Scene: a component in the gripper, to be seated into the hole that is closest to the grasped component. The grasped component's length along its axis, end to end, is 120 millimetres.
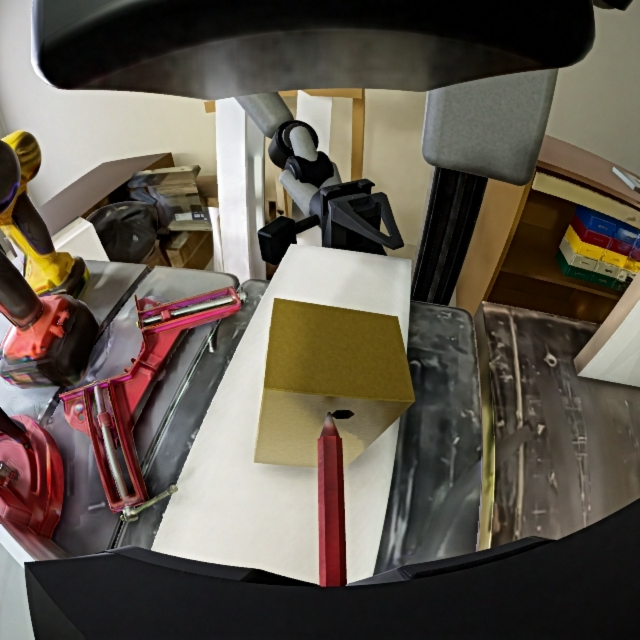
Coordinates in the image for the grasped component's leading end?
(329, 411)
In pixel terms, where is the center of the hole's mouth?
(342, 414)
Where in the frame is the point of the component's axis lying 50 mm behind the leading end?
(332, 556)
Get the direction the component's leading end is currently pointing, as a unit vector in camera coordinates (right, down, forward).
[-0.01, -0.81, 0.59]
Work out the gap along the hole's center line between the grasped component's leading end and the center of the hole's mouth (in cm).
0.1 cm
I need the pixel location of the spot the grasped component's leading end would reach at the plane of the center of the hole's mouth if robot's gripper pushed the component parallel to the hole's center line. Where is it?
(328, 407)
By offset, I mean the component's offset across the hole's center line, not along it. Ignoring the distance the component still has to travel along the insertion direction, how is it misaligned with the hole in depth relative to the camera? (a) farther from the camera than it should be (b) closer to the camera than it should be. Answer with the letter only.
b
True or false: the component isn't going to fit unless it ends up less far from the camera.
False
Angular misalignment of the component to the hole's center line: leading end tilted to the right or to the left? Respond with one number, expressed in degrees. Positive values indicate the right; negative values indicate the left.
0
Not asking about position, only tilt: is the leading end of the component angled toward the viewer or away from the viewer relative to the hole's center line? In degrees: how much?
toward, 6 deg
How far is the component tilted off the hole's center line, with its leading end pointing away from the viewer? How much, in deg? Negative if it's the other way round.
-6
